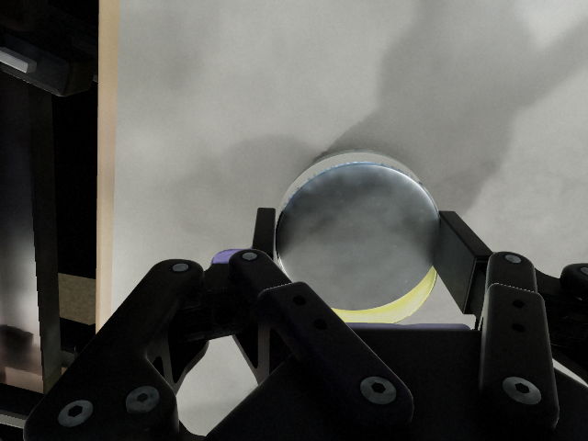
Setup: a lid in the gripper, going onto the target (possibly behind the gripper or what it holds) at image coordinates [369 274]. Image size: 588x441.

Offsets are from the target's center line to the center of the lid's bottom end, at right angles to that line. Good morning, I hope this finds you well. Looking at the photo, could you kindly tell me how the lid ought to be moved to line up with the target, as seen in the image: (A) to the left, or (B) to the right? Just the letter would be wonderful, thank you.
B
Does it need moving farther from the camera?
Yes.
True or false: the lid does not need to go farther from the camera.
False
